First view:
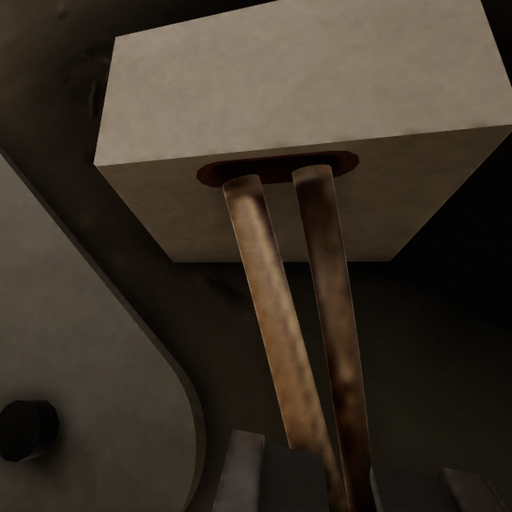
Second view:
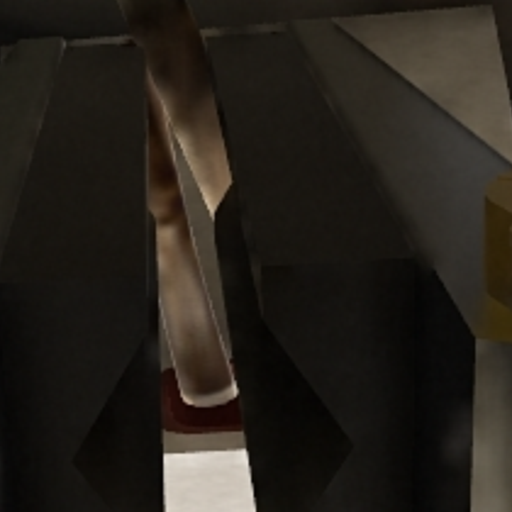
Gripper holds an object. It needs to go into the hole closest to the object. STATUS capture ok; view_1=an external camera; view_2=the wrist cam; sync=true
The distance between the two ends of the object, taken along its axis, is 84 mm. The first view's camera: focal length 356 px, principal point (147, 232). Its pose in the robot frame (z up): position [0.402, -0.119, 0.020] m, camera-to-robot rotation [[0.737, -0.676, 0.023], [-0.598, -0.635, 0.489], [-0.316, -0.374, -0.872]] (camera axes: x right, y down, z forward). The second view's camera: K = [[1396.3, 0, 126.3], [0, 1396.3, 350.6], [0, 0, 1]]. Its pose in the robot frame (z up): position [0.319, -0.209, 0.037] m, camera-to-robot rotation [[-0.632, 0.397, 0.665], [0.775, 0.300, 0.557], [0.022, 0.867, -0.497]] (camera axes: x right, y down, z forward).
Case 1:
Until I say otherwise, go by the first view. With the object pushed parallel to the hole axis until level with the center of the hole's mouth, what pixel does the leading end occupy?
(273, 170)

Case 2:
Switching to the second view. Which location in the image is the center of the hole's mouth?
(267, 390)

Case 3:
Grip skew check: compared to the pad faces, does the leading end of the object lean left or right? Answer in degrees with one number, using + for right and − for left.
+11

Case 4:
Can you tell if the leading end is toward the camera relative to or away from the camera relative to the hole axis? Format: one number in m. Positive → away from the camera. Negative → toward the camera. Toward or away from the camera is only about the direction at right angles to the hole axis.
-0.0002

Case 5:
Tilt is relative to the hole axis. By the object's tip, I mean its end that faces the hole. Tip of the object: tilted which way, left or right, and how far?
8° to the right

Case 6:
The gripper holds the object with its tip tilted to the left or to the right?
The tip is tilted to the right.

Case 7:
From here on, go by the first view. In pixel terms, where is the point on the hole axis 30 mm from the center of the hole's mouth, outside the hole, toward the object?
(277, 311)

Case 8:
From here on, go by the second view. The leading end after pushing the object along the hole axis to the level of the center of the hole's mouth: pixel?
(265, 392)

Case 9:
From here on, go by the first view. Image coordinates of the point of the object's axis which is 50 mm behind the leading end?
(333, 440)

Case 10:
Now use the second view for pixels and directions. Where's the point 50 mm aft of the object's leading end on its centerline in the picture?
(183, 162)

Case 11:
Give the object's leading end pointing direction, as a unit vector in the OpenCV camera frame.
[0.25, 0.49, 0.83]

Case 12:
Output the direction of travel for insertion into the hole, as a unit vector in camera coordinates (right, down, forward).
[0.11, 0.49, 0.86]

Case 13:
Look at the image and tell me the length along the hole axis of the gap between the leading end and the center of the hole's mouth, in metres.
0.0006 m

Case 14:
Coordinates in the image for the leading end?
(265, 390)

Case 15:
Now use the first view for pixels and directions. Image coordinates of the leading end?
(273, 173)

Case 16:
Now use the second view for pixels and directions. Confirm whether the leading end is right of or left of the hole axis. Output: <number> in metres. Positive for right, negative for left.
-0.0003

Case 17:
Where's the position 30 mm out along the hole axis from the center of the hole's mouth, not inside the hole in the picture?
(262, 268)

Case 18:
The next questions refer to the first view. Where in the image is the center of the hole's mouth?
(271, 171)
